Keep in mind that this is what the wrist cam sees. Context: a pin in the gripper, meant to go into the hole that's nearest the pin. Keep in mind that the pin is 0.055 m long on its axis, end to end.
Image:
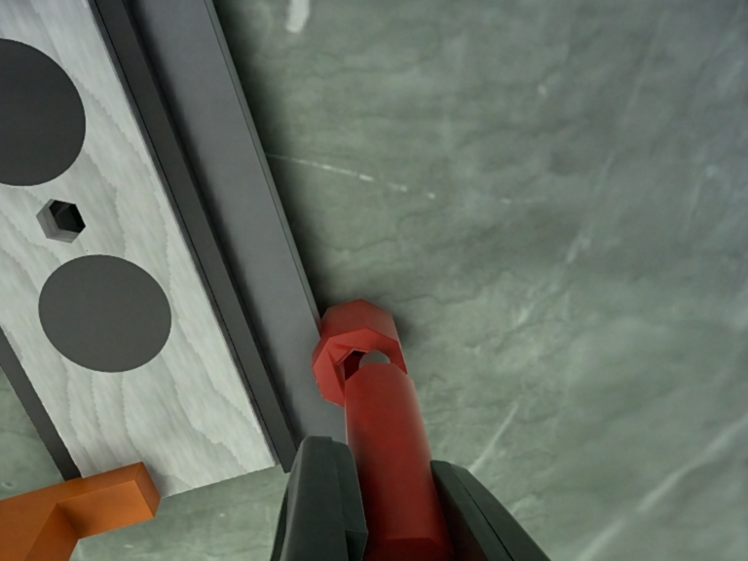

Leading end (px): [373, 358]
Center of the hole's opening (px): [360, 371]
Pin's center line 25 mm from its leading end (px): [384, 431]
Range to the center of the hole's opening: 13.3 cm
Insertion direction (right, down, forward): [-0.08, -0.35, 0.93]
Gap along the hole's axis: 2.0 mm
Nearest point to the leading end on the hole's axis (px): [361, 375]
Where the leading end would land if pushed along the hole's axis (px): [372, 353]
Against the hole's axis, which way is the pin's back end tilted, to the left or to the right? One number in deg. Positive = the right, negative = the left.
-1
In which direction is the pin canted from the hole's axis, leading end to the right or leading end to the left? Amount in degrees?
Right, 1°
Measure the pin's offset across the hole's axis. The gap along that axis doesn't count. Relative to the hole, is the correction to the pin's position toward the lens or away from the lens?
Away from the lens
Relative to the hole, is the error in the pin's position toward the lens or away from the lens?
Toward the lens
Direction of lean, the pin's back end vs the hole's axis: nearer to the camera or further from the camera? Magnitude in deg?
0°
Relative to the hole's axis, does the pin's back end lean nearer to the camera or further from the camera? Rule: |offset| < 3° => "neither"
neither
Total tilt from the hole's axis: 1°
